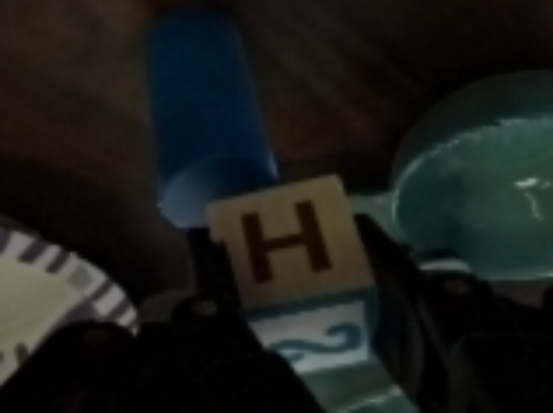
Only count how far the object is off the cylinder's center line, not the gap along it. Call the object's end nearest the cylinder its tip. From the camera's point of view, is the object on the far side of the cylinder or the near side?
The far side
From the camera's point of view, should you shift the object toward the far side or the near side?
The near side
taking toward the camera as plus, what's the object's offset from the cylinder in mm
-4.6 mm
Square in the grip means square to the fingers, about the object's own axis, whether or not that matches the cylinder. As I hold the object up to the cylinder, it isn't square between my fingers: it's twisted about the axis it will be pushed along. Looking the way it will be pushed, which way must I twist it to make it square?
Clockwise
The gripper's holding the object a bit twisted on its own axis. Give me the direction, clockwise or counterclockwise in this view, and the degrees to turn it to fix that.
Clockwise, 12°
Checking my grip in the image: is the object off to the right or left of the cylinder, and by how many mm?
Right, 12.1 mm
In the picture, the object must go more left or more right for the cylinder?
More left
